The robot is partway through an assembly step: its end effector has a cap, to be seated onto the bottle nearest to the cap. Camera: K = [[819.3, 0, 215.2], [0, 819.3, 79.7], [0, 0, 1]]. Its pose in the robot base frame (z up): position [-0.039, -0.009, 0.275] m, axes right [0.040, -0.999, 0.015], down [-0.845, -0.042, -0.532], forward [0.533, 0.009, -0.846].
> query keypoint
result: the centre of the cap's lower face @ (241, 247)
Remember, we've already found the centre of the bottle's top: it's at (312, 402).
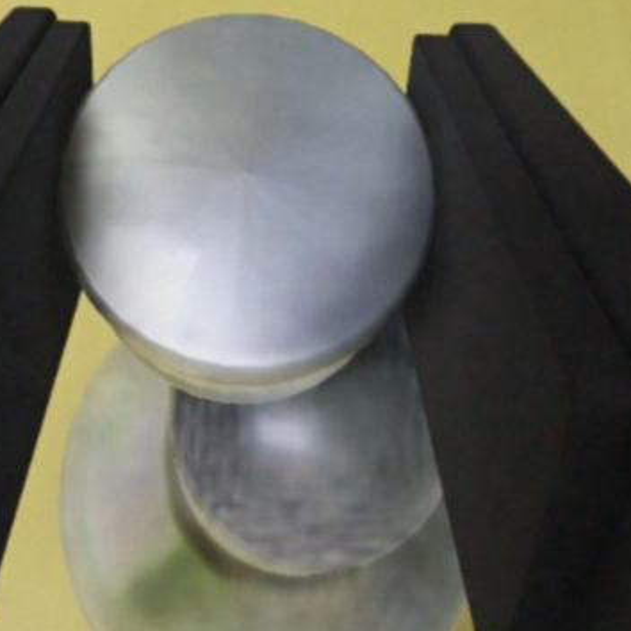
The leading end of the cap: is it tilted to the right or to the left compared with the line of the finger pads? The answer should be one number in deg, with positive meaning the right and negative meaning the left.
0
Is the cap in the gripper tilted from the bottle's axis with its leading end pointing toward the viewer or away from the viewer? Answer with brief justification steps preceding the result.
If it were straight, the cap would be seen about 21° from end-on
It's seen about 14° from end-on
Its top leans 21 - 14 = 7° toward the viewer, so its leading end points away from the viewer
Final answer: Away
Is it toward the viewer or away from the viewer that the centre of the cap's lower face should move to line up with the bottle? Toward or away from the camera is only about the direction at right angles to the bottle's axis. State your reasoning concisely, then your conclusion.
Leading end at (241, 247), bottle at (312, 402)
Gap along the axis ≈ 3.8 mm
Pushed straight on, it lands at (240, 260)
Its miss has a component of 113.3 px away from the viewer
Scale that way ≈ 10.14 px/mm
Offset = 113.3 / 10.14 = 11.2 mm
Final answer: Toward
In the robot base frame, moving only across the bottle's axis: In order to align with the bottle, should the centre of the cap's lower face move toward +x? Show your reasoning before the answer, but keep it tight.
Move to the right ≈ 10.4 mm, along [-0.26, -0.97, 0.00]
Move away from the viewer ≈ -11.2 mm, along [0.97, -0.26, 0.00]
x: 10.4 × -0.26 + -11.2 × 0.97 = -13.6 mm
Final answer: No
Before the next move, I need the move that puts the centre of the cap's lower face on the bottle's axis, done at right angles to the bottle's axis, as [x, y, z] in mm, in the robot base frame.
[-13.5, -7.1, 0.0]
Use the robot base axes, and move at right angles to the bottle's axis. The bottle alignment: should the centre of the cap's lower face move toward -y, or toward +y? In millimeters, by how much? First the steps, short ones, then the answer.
Move to the right ≈ 10.4 mm, along [-0.26, -0.97, 0.00]
Move away from the viewer ≈ -11.2 mm, along [0.97, -0.26, 0.00]
y: 10.4 × -0.97 + -11.2 × -0.26 = -7.2 mm
Final answer: -y, 7.2 mm
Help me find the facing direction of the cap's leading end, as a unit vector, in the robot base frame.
[0.12, -0.02, -0.99]
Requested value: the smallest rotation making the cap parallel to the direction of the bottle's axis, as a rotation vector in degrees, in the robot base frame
[1, 7, 0]
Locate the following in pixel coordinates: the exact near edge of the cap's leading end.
(196, 397)
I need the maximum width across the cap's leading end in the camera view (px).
294 px
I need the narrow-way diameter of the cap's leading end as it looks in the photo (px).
289 px
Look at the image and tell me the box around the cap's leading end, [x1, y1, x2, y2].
[96, 113, 389, 403]
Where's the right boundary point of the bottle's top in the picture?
(456, 450)
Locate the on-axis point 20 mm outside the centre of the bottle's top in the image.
(343, 348)
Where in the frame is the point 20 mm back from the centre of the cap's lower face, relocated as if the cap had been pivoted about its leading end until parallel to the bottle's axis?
(252, 155)
